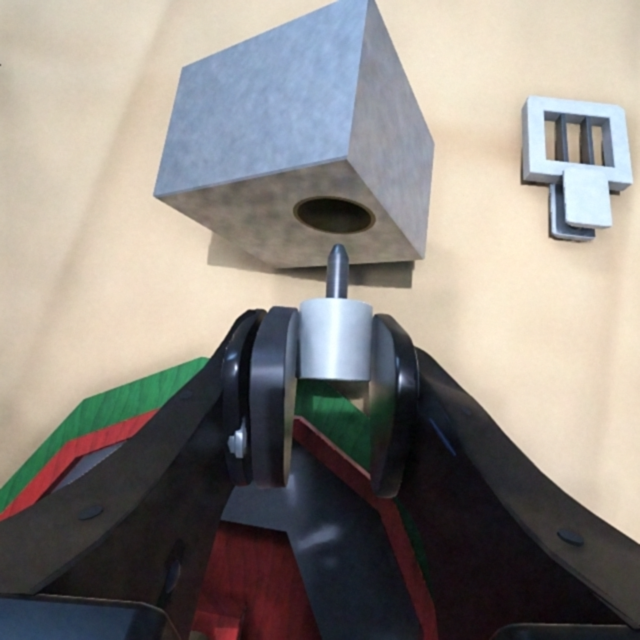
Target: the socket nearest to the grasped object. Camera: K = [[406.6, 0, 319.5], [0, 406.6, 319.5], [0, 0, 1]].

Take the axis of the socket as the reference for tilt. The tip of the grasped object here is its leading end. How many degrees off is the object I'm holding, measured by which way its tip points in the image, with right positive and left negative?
-4.5°
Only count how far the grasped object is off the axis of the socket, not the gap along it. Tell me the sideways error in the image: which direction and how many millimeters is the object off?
Right, 2 mm
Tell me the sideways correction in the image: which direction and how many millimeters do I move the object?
Left, 2 mm
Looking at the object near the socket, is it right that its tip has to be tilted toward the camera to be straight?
No
